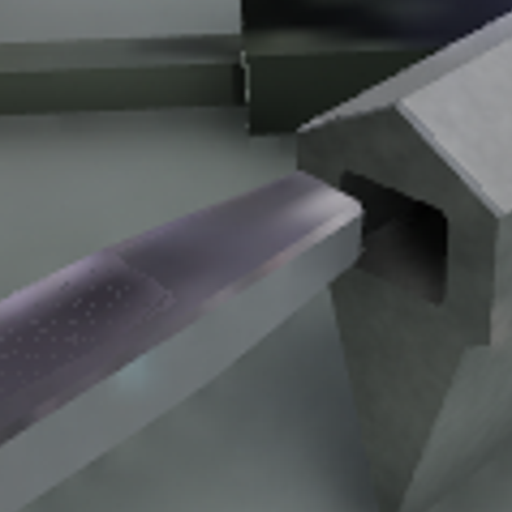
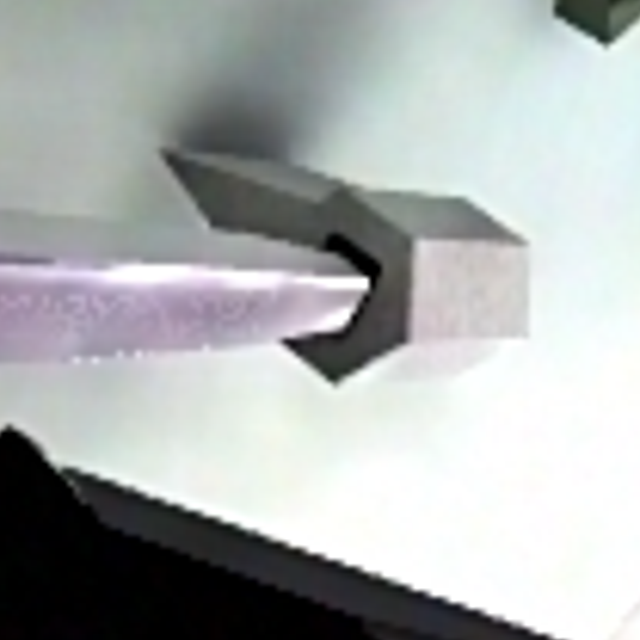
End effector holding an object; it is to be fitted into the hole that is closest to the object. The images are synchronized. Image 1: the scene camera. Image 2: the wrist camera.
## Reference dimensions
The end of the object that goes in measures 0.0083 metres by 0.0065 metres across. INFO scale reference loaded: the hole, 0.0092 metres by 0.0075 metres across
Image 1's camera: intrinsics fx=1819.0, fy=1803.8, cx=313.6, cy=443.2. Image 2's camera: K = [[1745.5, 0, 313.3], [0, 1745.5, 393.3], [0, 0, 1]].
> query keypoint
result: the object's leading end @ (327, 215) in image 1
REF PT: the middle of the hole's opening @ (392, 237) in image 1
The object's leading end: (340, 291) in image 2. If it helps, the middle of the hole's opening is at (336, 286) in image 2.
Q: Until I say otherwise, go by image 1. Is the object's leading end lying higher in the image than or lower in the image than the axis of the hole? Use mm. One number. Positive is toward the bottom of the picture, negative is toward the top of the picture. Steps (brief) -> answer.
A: Leading end at (327, 215), hole at (392, 237)
Gap along the axis ≈ 4.9 mm
Pushed straight in, it lands at (375, 186)
Its miss has a component of 51.8 px toward the top of the picture
Scale that way ≈ 15.05 px/mm
Offset = 51.8 / 15.05 = 3.4 mm
=> -3.4
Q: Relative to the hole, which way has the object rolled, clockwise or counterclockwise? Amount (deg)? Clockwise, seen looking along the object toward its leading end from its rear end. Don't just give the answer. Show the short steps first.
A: Across its leading end, its midline runs from (292, 195) to (362, 237)
Matched to the hole, that would run from (292, 200) to (362, 232)
So it's rolled about 7° clockwise
=> 7° clockwise
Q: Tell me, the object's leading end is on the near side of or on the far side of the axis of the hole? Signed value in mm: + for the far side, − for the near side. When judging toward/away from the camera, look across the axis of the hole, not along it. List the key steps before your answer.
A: Image 1: leading end at (327, 215), hole at (392, 237)
Image 2: leading end at (340, 291), hole at (336, 286)
Let g be the gap along the axis, d the offset away from image 1's camera, and s the offset downward in image 1
s ≈ -3.4 mm
In image 1 it looks 2.8 mm out along the axis: 0.75 g + 0.66 d + 0.01 s = 2.8
In image 2 it looks 0.5 mm across the axis (down is positive): -0.98 d + 0.2 s = 0.5
Solving: g = 4.8 mm, d = -1.2 mm
=> -1.2
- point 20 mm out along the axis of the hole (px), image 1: (180, 370)
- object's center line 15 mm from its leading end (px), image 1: (159, 314)
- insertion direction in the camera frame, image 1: [0.66, -0.47, 0.58]
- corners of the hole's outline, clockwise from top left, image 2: (331, 227), (384, 267), (342, 346), (290, 305)
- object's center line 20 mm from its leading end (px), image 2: (213, 290)
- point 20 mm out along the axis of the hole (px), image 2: (214, 285)
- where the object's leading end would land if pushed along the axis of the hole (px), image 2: (367, 292)
